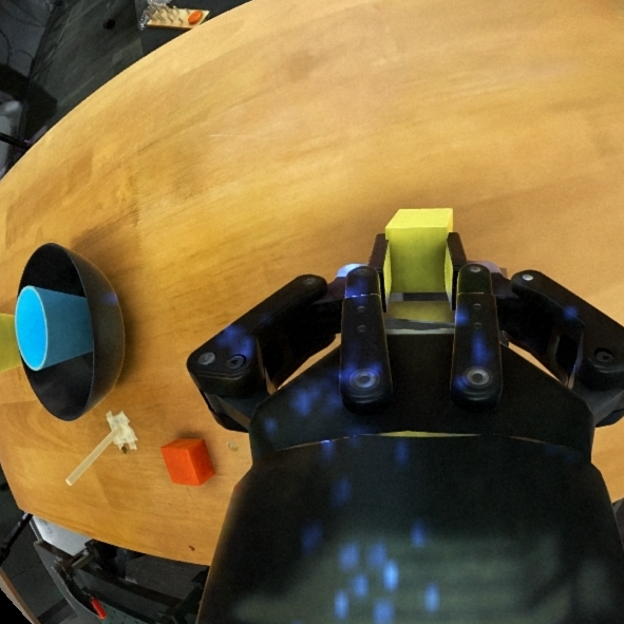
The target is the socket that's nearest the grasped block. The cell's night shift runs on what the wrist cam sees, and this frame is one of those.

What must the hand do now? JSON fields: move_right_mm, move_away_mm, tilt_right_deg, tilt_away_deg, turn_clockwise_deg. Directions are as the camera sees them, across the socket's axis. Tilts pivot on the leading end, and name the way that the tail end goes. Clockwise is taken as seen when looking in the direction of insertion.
{"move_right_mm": 0.3, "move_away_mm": 0.0, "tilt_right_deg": 0, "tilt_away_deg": 0, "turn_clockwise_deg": 0}
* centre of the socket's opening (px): [423, 285]
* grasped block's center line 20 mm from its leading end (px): [421, 243]
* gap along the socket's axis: 4 mm
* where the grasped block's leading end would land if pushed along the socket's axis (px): [422, 285]
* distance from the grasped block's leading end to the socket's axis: 0 mm
